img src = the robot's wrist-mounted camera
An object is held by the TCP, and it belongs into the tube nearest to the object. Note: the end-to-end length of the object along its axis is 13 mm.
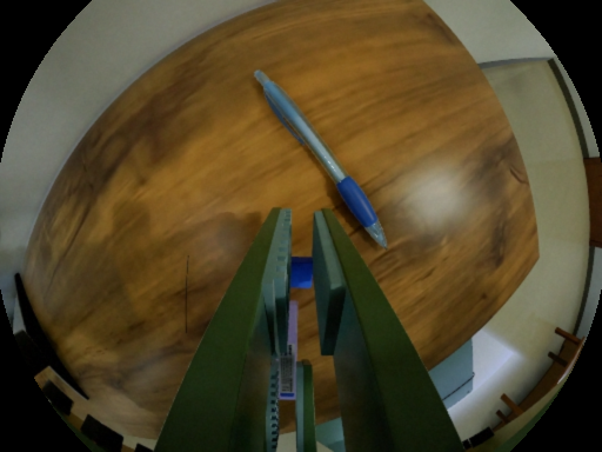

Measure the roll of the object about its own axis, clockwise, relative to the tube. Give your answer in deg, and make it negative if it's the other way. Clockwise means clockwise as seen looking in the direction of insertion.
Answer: 3

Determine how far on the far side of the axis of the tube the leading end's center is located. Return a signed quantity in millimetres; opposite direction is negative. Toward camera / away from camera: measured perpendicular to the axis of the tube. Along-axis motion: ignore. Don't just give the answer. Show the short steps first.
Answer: Leading end at (300, 285), tube at (286, 302)
Gap along the axis ≈ 10.4 mm
Pushed straight in, it lands at (299, 307)
Its miss has a component of 4.5 px nearer to the camera
Scale that way ≈ 1.04 px/mm
Offset = 4.5 / 1.04 = 4.3 mm
Answer: -4.3

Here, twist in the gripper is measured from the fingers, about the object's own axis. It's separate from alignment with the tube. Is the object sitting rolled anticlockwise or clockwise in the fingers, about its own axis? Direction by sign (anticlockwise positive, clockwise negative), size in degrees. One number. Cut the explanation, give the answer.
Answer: -2

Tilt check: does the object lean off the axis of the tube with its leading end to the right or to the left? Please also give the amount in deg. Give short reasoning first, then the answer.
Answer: Leading end at (300, 285)
10 mm back along its center line: (300, 265)
If it were straight, that would be at (300, 262)
The difference has a component of 0.3 px to the left
At about 2.52 px/mm, that's 0.3 / 2.52 = 0.1 mm
Its rear end leans asin(0.1 / 10) = 1° that way, so its leading end points to the right
Answer: Right, 1°

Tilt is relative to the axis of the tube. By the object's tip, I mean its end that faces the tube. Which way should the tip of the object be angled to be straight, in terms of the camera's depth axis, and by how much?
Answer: Toward the camera, 15°

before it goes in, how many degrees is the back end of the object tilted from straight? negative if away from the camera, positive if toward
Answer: +15°

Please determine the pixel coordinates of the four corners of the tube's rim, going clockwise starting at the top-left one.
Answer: (275, 300), (296, 301), (296, 304), (275, 304)

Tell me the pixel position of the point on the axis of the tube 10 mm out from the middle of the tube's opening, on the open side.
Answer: (285, 282)

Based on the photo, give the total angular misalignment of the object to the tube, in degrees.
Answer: 15°
